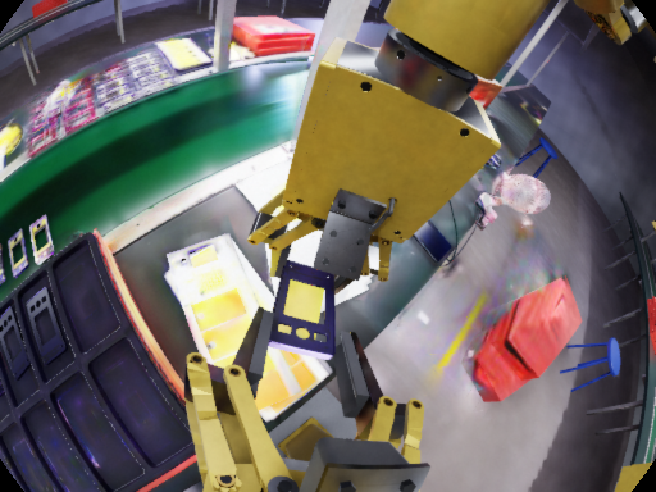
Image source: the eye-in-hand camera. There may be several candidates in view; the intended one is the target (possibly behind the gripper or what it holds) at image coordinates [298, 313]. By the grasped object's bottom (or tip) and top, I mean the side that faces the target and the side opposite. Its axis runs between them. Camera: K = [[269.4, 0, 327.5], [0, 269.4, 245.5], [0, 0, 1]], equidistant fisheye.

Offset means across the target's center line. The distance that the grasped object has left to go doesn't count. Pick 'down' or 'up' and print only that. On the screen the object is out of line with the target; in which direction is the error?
down
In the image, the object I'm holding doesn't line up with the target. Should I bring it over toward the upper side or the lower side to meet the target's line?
upper
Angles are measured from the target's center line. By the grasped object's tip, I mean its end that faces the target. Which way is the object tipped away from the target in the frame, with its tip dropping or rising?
dropping
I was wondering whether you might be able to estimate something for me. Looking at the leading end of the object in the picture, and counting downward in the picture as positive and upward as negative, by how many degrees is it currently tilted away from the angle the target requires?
+29°
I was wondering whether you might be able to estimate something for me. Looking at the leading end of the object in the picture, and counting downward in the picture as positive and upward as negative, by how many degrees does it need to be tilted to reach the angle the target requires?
-29°
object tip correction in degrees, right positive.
6
